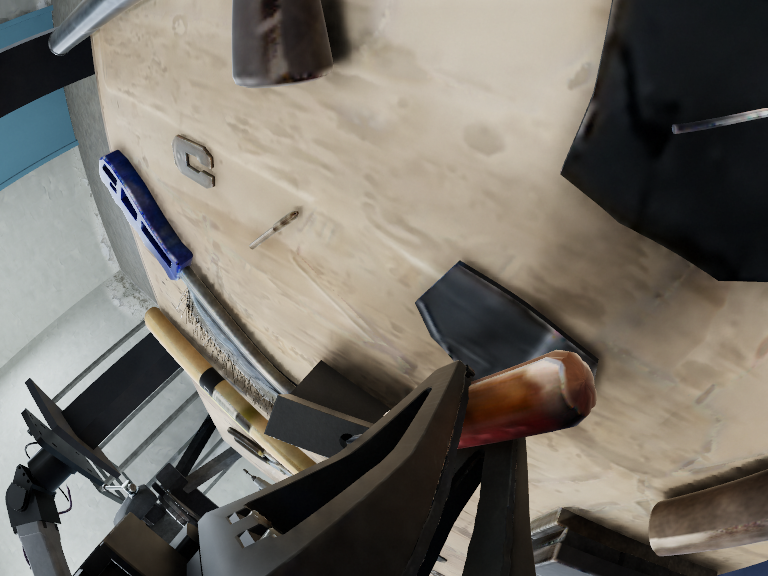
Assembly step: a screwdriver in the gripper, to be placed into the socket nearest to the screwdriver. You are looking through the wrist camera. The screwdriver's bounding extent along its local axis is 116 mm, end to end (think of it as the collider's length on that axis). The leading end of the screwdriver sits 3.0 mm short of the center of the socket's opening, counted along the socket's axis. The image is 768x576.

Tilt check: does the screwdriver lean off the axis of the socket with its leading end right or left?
left

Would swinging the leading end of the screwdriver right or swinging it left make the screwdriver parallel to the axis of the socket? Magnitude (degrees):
24.4° right

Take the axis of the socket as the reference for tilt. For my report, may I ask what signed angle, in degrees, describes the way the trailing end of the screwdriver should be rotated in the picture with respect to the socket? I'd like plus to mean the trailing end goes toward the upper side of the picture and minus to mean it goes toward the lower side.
-11.5°

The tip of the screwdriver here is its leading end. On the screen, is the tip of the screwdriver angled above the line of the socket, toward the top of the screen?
No
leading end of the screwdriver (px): (347, 441)
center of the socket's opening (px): (347, 441)
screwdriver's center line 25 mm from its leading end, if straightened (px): (347, 450)
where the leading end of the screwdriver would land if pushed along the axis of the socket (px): (347, 441)
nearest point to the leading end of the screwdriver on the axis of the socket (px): (347, 442)
